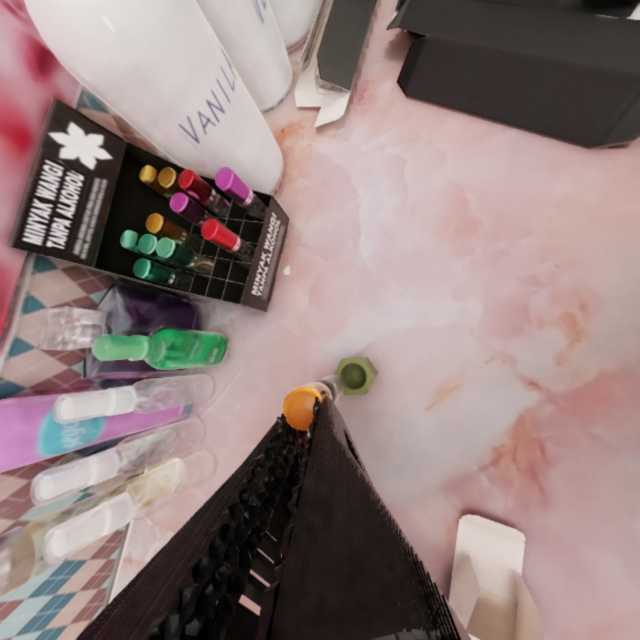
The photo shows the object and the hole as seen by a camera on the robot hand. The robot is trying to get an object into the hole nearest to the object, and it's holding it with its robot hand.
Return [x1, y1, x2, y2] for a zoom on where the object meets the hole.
[290, 330, 390, 430]
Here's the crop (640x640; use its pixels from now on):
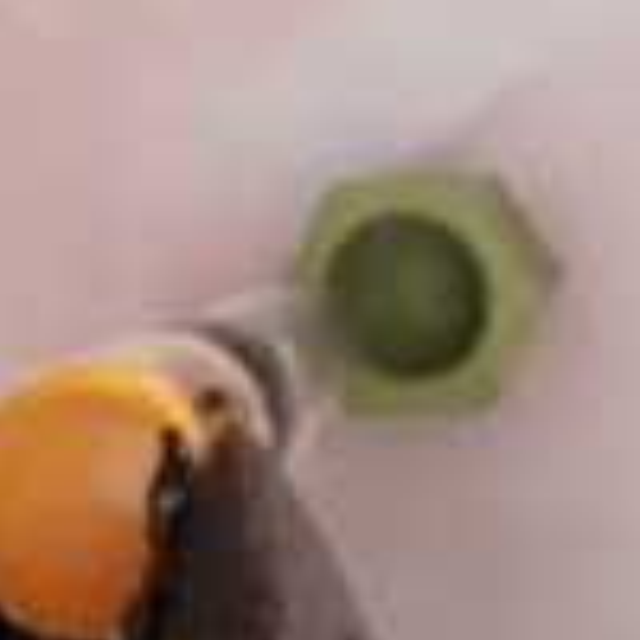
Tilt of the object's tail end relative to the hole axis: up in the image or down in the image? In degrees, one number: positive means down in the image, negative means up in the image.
-1
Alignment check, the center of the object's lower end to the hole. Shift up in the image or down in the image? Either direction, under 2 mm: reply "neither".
up
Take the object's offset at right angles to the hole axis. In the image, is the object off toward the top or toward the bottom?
Bottom
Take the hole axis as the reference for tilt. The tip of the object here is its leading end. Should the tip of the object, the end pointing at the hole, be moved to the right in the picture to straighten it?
Yes
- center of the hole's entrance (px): [404, 296]
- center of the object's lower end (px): [279, 359]
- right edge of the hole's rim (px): [489, 298]
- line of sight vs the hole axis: 12 deg
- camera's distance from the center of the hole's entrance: 20.0 cm
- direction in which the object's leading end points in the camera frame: [0.20, 0.16, 0.97]
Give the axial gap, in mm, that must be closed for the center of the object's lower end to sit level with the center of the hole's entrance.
Can't tell exactly from nearly end-on: about 13 to 34 mm. A side view would help.
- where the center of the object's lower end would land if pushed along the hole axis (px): [313, 344]
